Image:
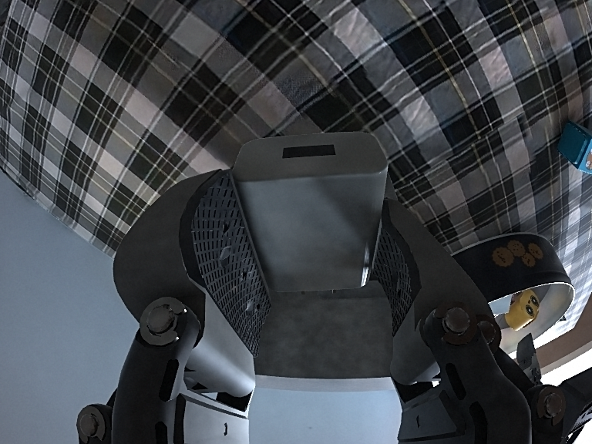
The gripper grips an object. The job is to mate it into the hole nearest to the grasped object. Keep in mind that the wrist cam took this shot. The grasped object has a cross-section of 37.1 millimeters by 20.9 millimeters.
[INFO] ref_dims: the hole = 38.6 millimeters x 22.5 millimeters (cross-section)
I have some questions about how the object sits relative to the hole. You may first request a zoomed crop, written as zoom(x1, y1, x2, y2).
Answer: zoom(180, 130, 470, 420)
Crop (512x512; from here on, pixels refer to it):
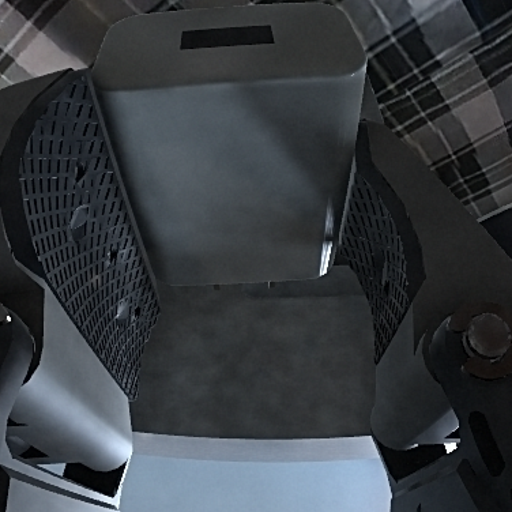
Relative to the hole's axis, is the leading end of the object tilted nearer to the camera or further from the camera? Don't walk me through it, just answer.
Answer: Further
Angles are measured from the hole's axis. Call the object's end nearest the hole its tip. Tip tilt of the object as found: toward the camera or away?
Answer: As found, the tip is tilted 2° away from the camera.
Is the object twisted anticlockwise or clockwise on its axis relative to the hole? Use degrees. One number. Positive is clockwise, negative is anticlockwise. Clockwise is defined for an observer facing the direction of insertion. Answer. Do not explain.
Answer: -4
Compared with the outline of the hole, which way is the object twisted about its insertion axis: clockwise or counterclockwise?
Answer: It's twisted counterclockwise.
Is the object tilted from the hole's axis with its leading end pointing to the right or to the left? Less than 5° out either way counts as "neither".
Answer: neither
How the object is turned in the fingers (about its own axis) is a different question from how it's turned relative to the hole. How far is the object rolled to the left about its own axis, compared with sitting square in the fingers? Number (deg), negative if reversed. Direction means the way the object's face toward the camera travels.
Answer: 0
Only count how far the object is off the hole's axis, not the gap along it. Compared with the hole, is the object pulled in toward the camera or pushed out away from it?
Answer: Pulled in
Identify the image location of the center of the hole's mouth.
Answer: [310, 260]
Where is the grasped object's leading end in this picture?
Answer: [244, 280]
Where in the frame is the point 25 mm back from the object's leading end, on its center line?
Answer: [240, 214]
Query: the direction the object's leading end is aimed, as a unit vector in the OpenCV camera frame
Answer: [0.10, 0.71, 0.69]
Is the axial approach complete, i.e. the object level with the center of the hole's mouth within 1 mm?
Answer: No
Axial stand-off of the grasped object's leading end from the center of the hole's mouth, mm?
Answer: 8.2 mm
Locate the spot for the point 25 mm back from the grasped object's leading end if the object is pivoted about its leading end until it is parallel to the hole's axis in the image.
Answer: [238, 210]
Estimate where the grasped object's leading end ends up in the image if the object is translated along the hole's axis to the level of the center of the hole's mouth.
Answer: [245, 298]
